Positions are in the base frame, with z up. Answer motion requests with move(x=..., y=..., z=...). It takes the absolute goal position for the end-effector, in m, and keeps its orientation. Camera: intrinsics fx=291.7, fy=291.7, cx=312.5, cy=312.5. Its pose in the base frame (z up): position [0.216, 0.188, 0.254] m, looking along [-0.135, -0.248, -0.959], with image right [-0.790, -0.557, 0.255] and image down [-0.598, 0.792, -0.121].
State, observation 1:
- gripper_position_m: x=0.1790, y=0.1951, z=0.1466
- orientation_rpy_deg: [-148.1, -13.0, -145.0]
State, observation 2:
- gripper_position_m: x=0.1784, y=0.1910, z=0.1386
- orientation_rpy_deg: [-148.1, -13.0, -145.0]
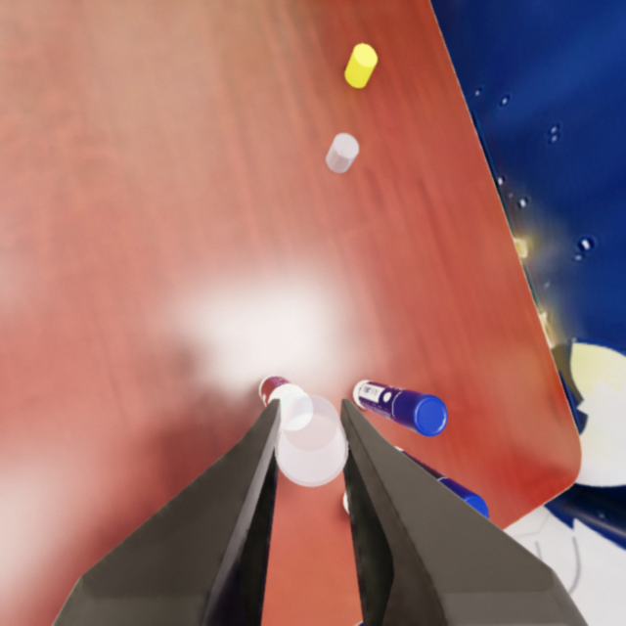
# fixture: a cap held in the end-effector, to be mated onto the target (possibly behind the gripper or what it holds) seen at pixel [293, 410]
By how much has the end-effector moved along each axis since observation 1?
x=-0.0006, y=-0.0041, z=-0.0080

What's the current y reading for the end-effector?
0.1910
